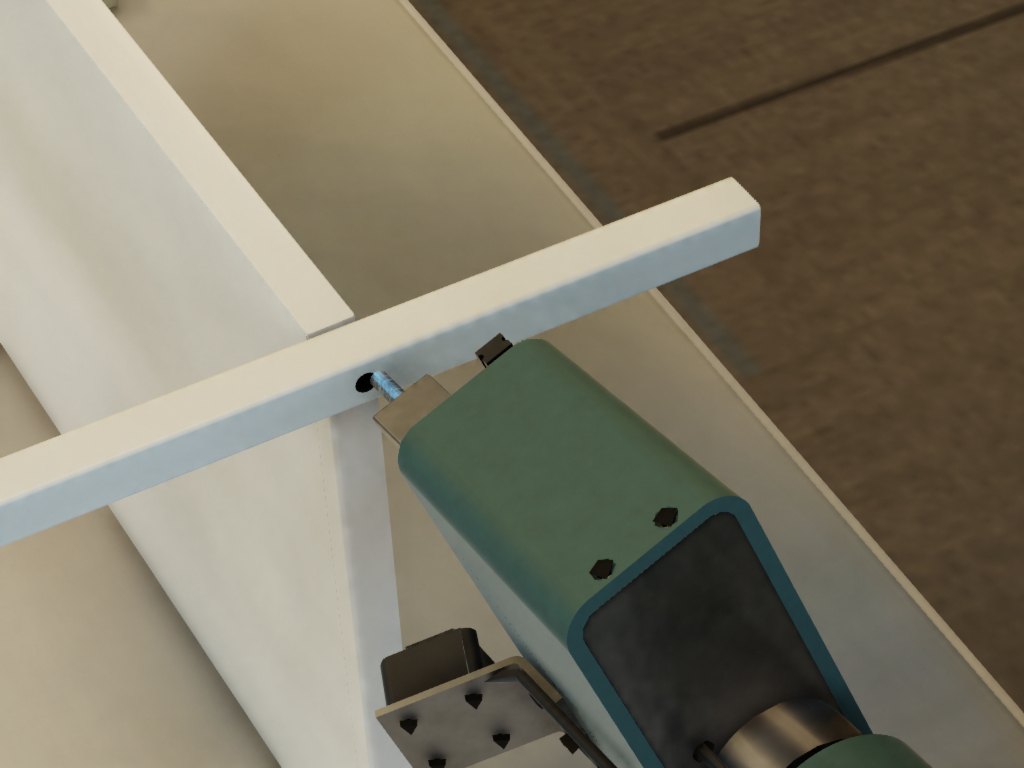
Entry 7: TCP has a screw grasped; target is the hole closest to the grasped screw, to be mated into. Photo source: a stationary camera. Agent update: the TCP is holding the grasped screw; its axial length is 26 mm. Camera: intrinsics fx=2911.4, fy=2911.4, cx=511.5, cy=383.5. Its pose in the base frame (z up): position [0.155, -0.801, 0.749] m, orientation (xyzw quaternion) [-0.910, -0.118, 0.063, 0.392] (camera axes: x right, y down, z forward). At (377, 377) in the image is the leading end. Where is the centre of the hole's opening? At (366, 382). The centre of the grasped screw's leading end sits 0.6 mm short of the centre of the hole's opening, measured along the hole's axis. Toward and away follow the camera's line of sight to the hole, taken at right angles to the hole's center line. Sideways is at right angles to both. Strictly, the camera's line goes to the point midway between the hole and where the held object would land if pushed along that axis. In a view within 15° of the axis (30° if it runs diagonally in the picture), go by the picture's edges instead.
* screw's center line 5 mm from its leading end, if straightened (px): (386, 389)
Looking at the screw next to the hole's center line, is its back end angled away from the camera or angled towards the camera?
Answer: towards
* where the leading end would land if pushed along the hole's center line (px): (376, 376)
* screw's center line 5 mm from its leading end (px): (386, 386)
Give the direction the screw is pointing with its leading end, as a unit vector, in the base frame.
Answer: [-0.72, 0.68, -0.15]
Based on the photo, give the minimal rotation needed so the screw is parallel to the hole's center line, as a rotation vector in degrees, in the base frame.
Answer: [6, 6, -1]
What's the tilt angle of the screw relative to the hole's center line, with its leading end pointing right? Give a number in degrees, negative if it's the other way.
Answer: -5
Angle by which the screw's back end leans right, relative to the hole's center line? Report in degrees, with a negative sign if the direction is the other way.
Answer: 5
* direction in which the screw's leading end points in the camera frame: [-0.51, -0.47, 0.72]
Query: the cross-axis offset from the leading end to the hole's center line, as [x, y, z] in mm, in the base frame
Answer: [-2.0, -2.0, -0.8]
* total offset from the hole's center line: 3 mm
